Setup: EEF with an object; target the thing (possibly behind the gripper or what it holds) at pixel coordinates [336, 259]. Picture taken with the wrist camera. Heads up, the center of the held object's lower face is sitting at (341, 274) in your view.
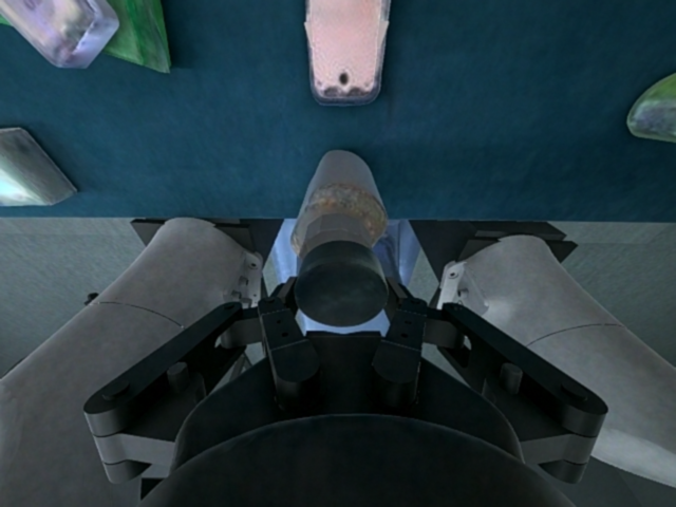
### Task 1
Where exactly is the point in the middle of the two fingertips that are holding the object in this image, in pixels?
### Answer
(340, 289)

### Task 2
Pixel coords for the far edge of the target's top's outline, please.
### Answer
(336, 284)

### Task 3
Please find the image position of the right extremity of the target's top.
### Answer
(373, 259)

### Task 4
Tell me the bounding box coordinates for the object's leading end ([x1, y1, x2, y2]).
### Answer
[300, 240, 381, 302]

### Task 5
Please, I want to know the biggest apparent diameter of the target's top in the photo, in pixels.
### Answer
73 px

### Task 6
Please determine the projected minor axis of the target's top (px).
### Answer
56 px

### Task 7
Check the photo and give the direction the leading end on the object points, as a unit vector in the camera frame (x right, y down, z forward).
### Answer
[0.01, -0.57, 0.82]

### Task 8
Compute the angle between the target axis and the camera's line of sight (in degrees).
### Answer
40°

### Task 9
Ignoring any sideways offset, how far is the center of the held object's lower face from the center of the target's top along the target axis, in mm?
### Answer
6.4 mm

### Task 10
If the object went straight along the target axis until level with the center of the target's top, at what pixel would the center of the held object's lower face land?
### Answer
(341, 269)

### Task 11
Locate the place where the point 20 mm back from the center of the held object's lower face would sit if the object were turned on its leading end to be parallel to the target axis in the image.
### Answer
(341, 296)

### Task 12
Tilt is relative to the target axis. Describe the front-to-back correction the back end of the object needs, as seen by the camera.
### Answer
Leaning away from the camera

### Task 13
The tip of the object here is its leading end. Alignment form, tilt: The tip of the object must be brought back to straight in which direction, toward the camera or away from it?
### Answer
The tip must be brought back 4° toward the camera.

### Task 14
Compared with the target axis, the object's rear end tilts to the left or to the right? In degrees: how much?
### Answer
0°

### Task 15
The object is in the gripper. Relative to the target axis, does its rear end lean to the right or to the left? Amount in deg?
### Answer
0°

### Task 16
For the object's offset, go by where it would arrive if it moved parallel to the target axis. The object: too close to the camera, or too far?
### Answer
Too far

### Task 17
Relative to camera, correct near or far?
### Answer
Near
